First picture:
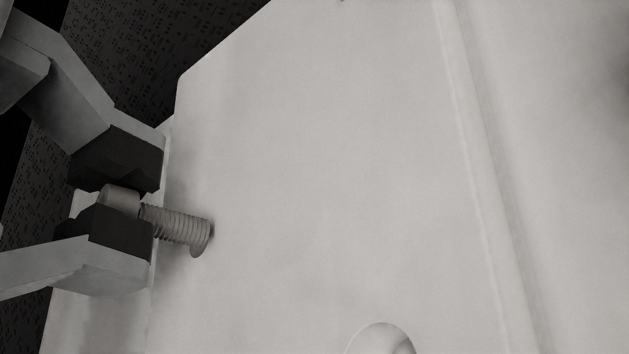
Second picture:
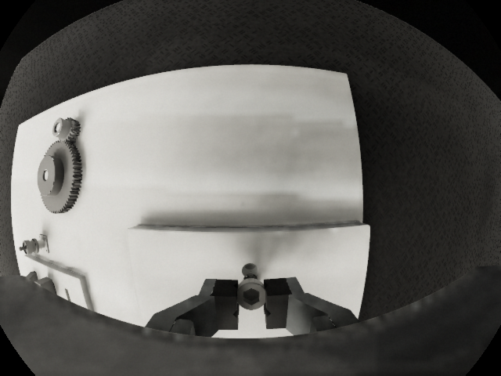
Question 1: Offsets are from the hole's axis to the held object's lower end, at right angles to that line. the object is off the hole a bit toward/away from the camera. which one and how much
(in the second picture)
away, 5 mm

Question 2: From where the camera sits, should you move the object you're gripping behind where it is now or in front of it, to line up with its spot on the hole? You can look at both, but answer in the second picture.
In front

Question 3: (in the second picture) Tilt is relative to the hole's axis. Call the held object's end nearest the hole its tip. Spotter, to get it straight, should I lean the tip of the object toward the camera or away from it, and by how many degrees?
Toward the camera, 10.1°

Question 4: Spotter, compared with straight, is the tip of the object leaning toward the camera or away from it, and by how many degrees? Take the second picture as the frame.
Away from the camera, 10.1°

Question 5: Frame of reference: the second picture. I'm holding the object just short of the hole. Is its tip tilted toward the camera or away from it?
Away from the camera.
